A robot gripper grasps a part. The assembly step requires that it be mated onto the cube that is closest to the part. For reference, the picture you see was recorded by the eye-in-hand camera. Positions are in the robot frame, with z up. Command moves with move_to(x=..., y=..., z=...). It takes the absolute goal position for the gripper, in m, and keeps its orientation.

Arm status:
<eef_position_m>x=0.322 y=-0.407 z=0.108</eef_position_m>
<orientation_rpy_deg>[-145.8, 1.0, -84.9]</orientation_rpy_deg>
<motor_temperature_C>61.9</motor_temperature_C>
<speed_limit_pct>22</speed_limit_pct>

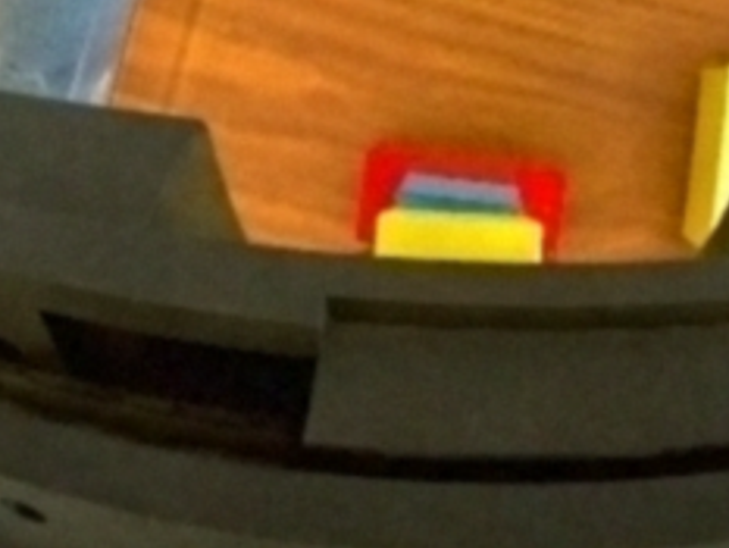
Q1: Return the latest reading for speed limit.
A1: 22%
